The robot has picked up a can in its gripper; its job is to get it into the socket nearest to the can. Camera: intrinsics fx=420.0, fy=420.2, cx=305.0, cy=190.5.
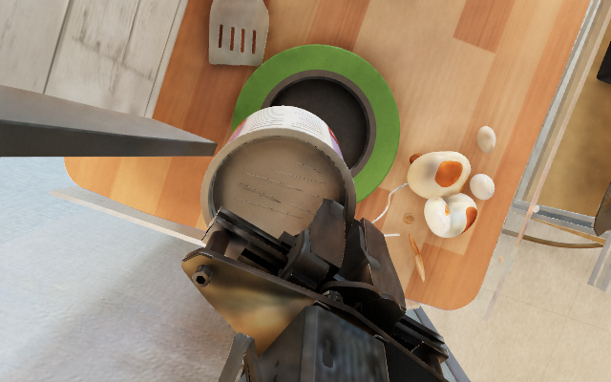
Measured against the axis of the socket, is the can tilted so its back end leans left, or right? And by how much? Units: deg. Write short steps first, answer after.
Leading end at (283, 164)
50 mm back along its center line: (279, 200)
If it were straight, that would be at (281, 169)
The difference has a component of 2.9 px left
At about 2.38 px/mm, that's 2.9 / 2.38 = 1.2 mm
Its back end leans asin(1.2 / 50) = 1° that way, so its leading end points right
=> left, 1°
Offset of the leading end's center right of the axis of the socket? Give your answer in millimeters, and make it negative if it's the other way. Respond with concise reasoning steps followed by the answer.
Leading end at (283, 164), socket at (316, 131)
Gap along the axis ≈ 33.7 mm
Pushed straight in, it lands at (284, 162)
Its miss has a component of 32.3 px left
Scale that way ≈ 1.63 px/mm
Offset = 32.3 / 1.63 = 19.8 mm
=> -19.8
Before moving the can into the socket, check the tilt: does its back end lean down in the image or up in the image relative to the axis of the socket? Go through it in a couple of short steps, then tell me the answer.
Leading end at (283, 164)
50 mm back along its center line: (279, 200)
If it were straight, that would be at (281, 169)
The difference has a component of 32.1 px down in the image
At about 2.37 px/mm, that's 32.1 / 2.37 = 13.5 mm
Its back end leans asin(13.5 / 50) = 16° that way, so its leading end points up in the image
=> down
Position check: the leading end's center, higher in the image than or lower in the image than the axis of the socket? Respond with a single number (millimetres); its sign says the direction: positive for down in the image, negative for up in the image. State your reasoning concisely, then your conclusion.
Leading end at (283, 164), socket at (316, 131)
Gap along the axis ≈ 33.7 mm
Pushed straight in, it lands at (284, 162)
Its miss has a component of 31.1 px down in the image
Scale that way ≈ 1.64 px/mm
Offset = 31.1 / 1.64 = 19.0 mm
=> 19.0
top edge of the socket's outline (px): (316, 76)
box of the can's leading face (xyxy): [225, 105, 341, 217]
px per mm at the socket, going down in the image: 1.6
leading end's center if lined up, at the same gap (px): (320, 128)
